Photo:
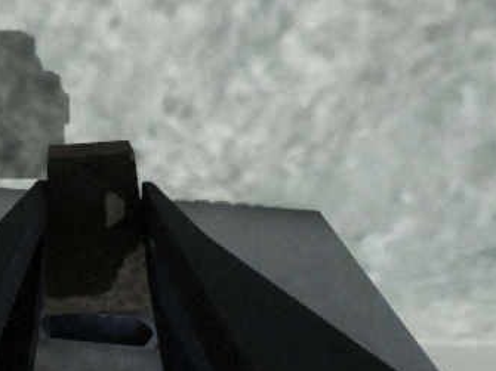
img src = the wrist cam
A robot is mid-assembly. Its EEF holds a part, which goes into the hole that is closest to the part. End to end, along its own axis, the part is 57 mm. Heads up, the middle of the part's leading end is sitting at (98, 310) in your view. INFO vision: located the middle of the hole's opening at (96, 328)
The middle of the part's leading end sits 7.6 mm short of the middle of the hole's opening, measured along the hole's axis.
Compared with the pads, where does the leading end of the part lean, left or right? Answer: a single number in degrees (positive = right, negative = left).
+1.8
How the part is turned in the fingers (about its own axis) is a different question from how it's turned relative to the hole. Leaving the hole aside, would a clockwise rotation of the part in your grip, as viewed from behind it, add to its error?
No
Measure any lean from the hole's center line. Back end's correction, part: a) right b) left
a
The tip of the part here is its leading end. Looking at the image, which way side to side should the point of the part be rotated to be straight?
Left
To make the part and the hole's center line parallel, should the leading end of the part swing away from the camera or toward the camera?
away
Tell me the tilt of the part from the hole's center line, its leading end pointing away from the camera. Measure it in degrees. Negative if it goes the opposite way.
-8.9
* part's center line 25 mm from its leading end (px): (95, 242)
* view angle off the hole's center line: 30.9°
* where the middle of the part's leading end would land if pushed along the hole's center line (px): (97, 326)
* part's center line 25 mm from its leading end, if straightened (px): (103, 254)
